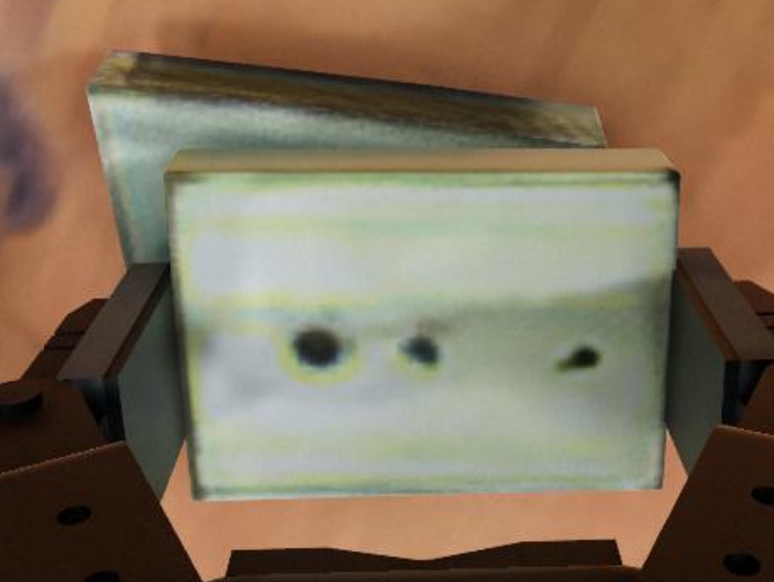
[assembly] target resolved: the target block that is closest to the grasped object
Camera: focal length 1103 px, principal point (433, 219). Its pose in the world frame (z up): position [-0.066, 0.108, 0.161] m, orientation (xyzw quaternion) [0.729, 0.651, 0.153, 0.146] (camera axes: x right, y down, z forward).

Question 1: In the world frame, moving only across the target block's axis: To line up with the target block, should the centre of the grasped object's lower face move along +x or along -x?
-x
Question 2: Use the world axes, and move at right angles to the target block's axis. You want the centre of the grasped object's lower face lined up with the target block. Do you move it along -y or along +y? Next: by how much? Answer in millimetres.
-y, 7.3 mm
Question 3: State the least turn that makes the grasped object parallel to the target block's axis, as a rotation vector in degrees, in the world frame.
[-1, 5, 0]
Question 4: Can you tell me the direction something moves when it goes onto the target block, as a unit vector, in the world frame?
[0.00, 0.00, -1.00]
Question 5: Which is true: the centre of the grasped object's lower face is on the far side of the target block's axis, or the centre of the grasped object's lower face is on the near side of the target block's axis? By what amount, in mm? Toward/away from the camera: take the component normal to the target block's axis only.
far side, 4.4 mm
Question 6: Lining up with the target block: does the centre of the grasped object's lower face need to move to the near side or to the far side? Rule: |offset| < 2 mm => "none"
near side
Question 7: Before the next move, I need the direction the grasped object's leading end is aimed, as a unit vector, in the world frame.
[0.08, 0.01, -1.00]
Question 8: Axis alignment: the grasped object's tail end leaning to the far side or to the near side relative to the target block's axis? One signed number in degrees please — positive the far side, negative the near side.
-4
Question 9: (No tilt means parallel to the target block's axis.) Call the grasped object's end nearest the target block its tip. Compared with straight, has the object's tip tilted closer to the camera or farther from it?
Farther from the camera.
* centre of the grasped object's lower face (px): (420, 307)
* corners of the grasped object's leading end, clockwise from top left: (171, 149), (663, 140), (645, 450), (202, 459)
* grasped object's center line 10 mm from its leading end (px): (421, 339)
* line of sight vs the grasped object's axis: 25 degrees
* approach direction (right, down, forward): [-0.03, -0.41, 0.91]
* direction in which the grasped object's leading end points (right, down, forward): [-0.01, -0.34, 0.94]
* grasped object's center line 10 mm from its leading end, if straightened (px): (422, 344)
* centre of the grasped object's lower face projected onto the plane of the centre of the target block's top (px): (420, 299)
